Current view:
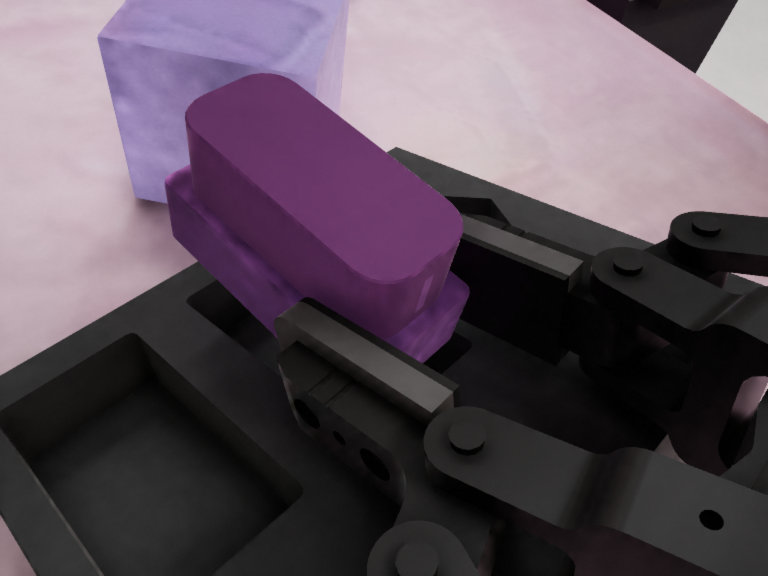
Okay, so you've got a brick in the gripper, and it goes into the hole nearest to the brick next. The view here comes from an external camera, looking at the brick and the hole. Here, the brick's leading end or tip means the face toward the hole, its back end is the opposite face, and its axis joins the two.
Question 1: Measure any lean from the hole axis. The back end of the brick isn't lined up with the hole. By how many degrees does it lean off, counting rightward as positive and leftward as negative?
+11°

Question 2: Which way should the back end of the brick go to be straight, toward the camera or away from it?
Away from the camera, by 17°.

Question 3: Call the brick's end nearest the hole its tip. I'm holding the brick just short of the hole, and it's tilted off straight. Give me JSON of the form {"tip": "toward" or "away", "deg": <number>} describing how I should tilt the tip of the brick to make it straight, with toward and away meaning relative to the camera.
{"tip": "toward", "deg": 17}

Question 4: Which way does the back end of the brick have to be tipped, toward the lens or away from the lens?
Away from the lens
